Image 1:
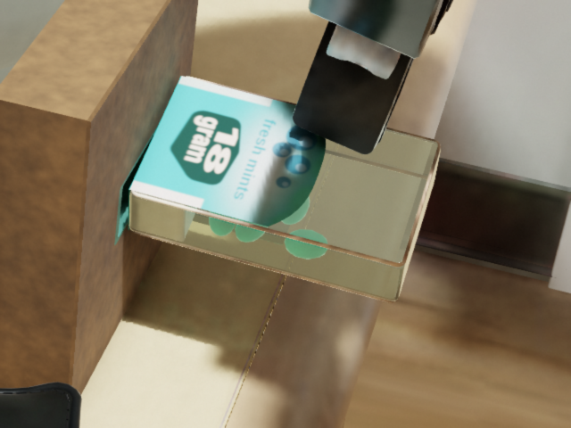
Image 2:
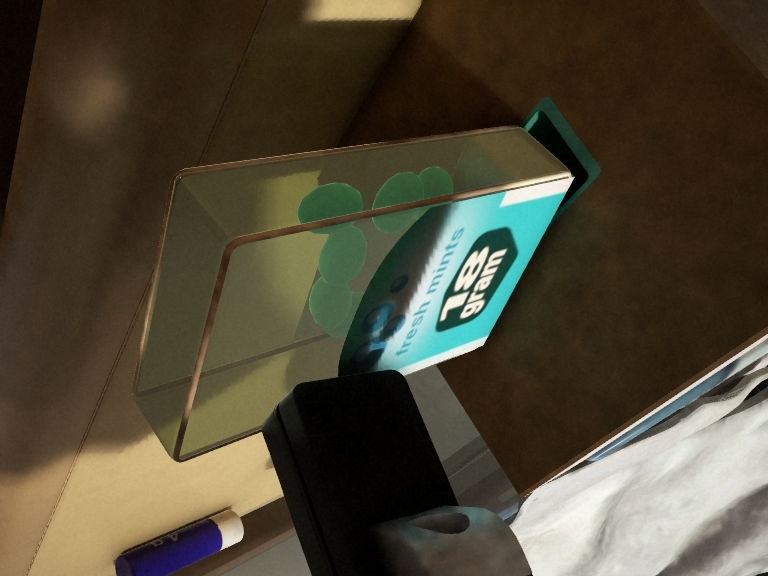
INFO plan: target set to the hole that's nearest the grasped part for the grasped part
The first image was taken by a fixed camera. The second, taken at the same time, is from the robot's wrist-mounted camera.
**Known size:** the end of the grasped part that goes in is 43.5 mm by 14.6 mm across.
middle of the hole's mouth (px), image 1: (147, 166)
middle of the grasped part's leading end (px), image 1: (154, 151)
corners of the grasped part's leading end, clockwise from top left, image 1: (181, 73), (180, 113), (126, 232), (126, 193)
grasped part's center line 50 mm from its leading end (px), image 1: (348, 200)
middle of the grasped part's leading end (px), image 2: (500, 241)
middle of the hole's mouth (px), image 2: (496, 219)
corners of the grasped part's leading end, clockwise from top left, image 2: (520, 122), (579, 170), (482, 347), (436, 299)
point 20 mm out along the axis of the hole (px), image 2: (421, 240)
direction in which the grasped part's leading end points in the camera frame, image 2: [0.74, -0.22, 0.64]
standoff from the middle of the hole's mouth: 1.2 mm
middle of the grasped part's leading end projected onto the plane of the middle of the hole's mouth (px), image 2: (504, 240)
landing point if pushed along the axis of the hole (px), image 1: (150, 150)
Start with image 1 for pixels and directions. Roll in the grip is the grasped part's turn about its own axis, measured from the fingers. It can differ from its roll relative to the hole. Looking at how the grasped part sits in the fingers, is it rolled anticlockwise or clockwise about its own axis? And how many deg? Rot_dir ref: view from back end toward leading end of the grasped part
anticlockwise, 16°
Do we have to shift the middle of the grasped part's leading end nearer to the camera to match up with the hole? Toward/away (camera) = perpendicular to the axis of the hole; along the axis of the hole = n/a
no
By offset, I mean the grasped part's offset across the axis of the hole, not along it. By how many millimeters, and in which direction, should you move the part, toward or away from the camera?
1.2 mm away from the camera
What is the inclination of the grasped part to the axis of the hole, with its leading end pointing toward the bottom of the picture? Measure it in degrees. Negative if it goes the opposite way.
-1
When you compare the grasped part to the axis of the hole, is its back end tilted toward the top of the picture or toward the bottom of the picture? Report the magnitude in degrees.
down, 1°
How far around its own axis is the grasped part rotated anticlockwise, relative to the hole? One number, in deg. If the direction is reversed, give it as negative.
14
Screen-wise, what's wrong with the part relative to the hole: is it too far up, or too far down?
It's too far up on the screen.
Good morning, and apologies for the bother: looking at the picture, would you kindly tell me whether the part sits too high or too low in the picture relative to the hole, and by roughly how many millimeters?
Too high, by 4.1 mm
